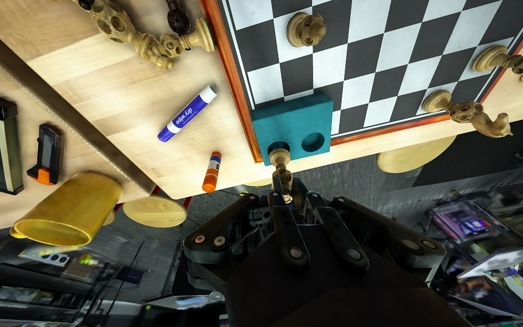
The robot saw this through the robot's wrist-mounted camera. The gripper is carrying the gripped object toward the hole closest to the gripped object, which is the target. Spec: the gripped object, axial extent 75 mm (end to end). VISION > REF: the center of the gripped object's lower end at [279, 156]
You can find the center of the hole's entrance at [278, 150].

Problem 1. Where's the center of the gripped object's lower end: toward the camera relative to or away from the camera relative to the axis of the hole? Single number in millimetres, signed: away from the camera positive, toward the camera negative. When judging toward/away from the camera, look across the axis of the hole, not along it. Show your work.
Leading end at [279, 156], hole at [278, 150]
Gap along the axis ≈ 6.9 mm
Pushed straight in, it lands at [278, 153]
Its miss has a component of 2.4 px away from the camera
Scale that way ≈ 0.54 px/mm
Offset = 2.4 / 0.54 = 4.4 mm
Answer: 4.4
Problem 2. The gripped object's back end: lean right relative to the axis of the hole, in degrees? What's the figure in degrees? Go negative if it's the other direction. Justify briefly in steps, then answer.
Leading end at [279, 156]
50 mm back along its center line: [282, 182]
If it were straight, that would be at [286, 181]
The difference has a component of 3.3 px left
At about 0.85 px/mm, that's 3.3 / 0.85 = 3.9 mm
Its back end leans asin(3.9 / 50) = 4° that way, so its leading end points right
Answer: -4
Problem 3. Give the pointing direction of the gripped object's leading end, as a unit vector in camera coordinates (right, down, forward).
[0.00, -0.66, 0.75]
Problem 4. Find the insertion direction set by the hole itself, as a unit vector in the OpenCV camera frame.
[-0.07, -0.65, 0.76]
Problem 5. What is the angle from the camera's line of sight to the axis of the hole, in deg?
37°
